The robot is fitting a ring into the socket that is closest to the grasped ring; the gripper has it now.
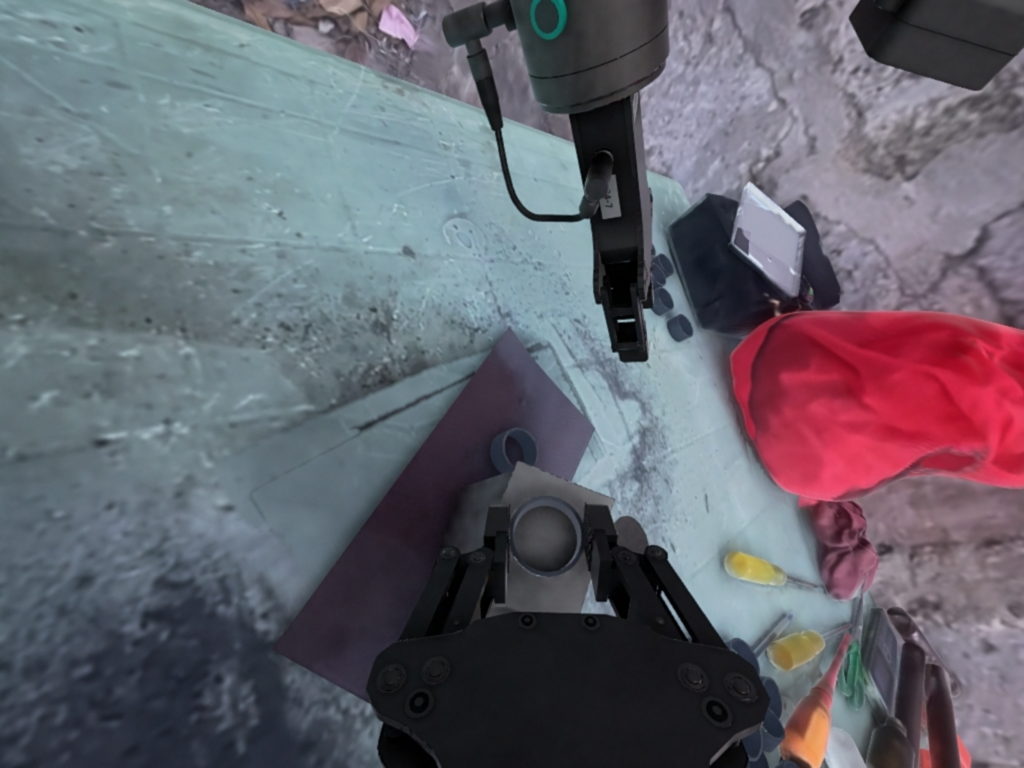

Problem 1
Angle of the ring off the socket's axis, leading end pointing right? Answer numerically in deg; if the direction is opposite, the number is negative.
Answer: +0.2
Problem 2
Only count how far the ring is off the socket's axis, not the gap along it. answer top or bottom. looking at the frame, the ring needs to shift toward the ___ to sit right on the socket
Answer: top
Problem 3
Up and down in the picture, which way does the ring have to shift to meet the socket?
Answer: Up
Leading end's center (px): (545,538)
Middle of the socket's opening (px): (543,533)
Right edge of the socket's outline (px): (580,533)
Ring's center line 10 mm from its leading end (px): (546,535)
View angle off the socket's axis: 6.4°
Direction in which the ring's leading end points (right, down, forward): [0.03, 0.42, 0.91]
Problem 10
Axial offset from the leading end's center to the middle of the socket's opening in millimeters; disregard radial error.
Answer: Can't tell exactly when looking along the axis: roughly 0 to 19 mm. A side view would help.
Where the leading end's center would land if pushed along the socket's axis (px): (544,540)
